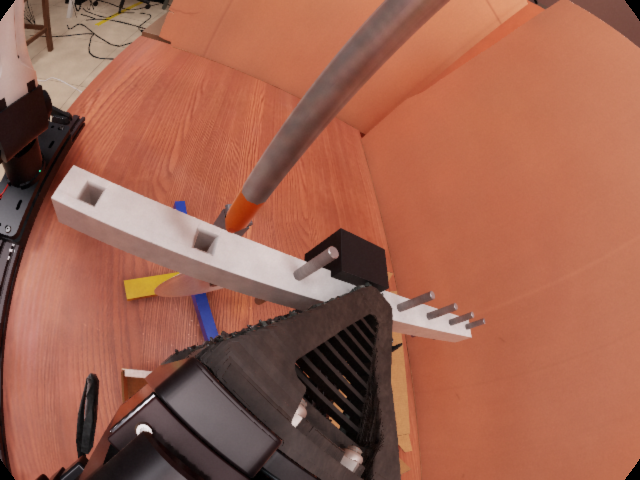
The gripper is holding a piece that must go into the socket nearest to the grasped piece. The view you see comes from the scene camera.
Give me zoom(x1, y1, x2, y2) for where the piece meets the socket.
zoom(120, 110, 340, 330)
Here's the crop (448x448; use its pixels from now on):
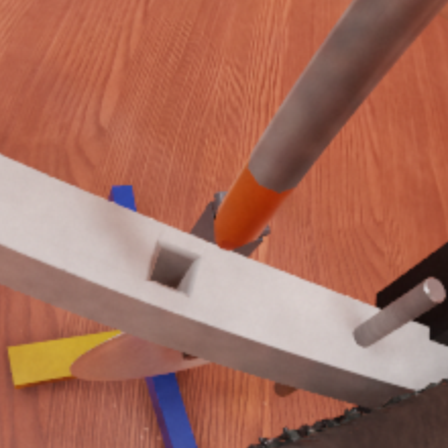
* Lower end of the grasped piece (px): [225, 241]
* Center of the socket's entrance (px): [173, 267]
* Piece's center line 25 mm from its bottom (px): [329, 90]
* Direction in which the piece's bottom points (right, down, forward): [-0.57, 0.45, 0.69]
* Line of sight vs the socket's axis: 29°
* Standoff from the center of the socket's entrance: 22 mm
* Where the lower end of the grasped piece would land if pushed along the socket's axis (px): [177, 311]
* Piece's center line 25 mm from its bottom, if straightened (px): [334, 98]

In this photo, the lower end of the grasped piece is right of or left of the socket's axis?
Right

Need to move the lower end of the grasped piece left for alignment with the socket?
Yes

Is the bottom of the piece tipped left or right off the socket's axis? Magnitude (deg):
Right, 1°

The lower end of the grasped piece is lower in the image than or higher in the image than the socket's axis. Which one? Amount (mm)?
Lower, 7 mm

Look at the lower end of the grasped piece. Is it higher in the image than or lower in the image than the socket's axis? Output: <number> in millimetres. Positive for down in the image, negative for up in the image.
+7

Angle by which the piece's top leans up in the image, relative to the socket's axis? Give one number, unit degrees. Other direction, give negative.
+1

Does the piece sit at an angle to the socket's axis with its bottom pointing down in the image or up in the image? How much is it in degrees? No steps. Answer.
Down, 1°
